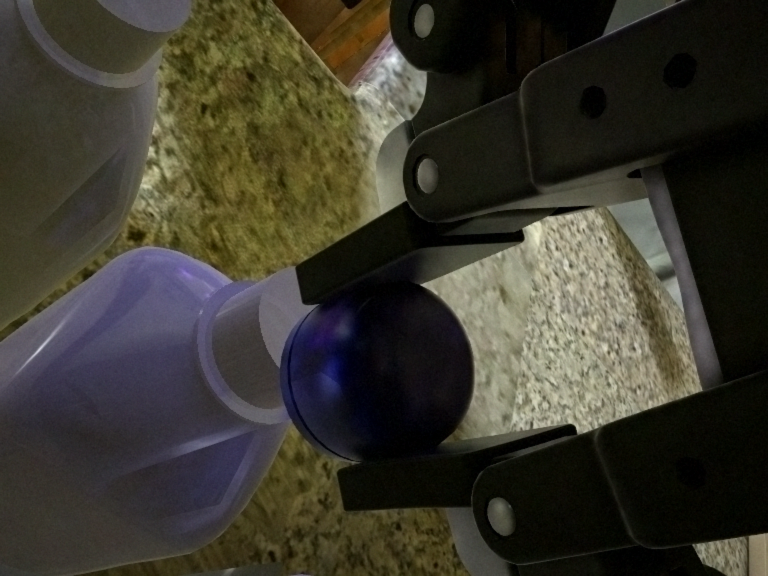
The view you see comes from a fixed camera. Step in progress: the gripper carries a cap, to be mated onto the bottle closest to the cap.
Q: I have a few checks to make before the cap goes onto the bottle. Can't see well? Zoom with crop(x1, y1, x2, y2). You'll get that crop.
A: crop(70, 116, 530, 576)
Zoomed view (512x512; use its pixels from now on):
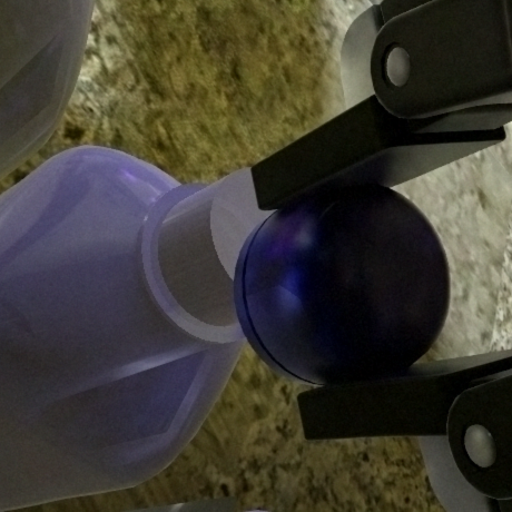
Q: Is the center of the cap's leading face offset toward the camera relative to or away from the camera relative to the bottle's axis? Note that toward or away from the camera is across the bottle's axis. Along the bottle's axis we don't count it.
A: toward
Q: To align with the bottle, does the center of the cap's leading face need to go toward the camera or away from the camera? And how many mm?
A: 3.6 mm away
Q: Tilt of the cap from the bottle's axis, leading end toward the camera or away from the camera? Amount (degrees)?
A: 14 degrees away
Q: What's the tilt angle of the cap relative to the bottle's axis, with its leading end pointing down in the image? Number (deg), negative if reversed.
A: -1
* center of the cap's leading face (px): (316, 292)
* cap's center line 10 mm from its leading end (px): (348, 282)
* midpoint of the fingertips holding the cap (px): (326, 289)
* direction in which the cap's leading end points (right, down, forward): [-0.54, 0.25, 0.80]
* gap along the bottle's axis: 9.0 mm
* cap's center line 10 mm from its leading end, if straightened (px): (358, 277)
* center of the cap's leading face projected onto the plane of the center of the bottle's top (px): (281, 304)
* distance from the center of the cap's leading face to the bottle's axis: 12.7 mm
